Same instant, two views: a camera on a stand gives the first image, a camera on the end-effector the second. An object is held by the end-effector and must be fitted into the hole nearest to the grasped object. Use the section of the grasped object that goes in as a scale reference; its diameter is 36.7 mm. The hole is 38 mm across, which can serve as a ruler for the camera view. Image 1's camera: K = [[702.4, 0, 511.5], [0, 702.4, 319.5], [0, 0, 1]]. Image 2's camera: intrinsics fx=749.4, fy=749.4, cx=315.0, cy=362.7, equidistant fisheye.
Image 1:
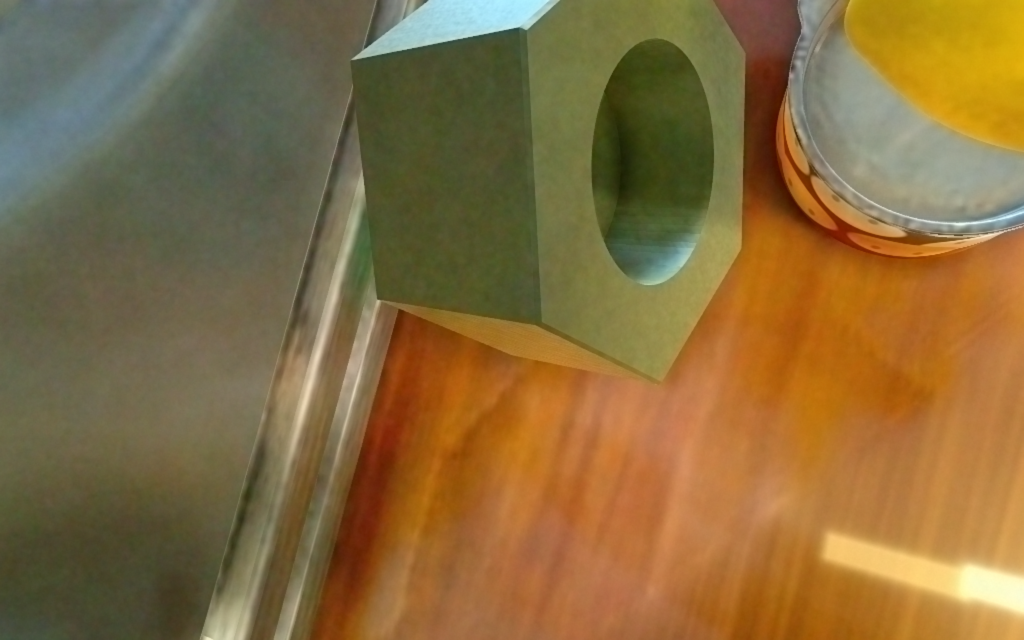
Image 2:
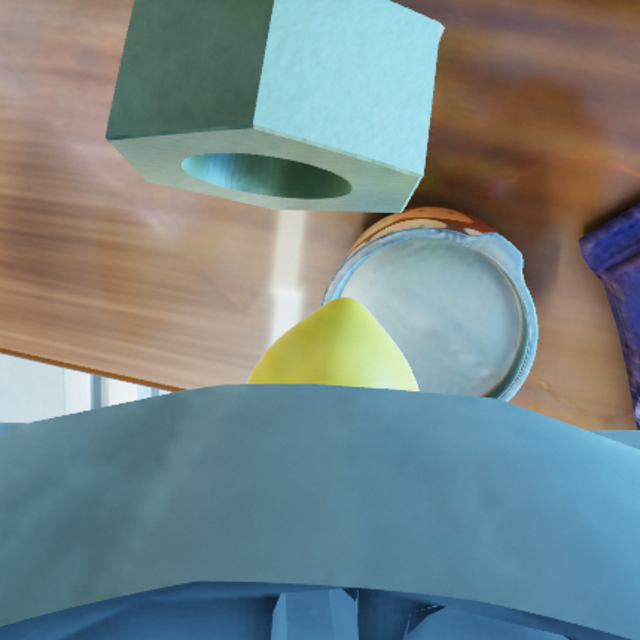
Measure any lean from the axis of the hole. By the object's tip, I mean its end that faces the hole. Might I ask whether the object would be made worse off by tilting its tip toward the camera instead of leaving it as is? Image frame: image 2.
No
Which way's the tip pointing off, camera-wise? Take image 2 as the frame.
Away from the camera.
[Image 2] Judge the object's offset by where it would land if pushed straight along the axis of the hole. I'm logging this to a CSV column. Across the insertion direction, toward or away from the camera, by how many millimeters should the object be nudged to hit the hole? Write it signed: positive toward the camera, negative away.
-1
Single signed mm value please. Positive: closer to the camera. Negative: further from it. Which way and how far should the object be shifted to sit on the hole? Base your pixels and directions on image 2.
-1
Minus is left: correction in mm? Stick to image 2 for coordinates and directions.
-21 mm
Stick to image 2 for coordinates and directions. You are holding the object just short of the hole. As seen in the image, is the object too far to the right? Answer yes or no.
Yes
